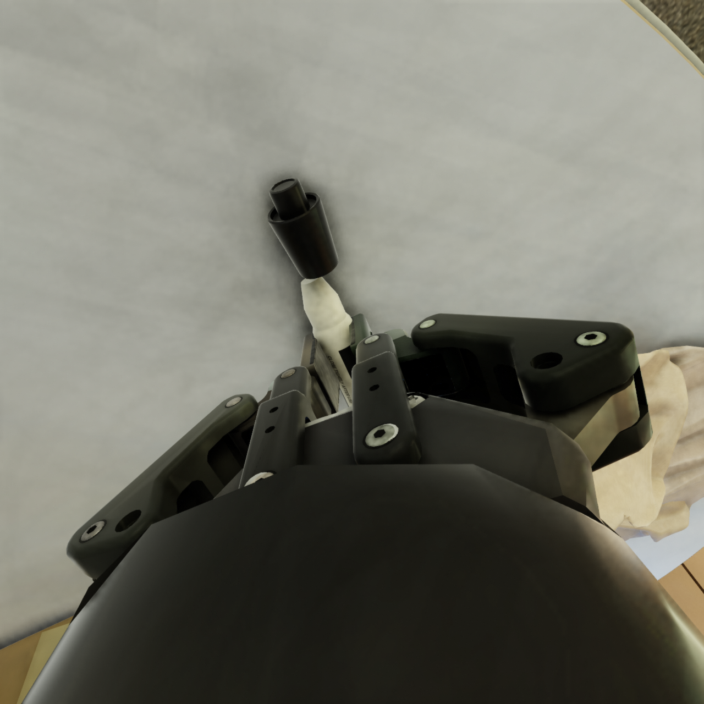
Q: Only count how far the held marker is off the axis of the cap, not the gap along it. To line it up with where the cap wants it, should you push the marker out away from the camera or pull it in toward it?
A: Pull in

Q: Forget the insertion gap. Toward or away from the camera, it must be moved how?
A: Toward the camera

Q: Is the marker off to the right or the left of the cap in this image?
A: The left

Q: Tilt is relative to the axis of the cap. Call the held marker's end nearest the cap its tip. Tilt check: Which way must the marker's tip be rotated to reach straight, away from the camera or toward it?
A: The tip must be rotated 13° toward the camera.

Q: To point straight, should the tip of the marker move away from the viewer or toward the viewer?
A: toward

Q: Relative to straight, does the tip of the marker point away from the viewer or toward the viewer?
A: away
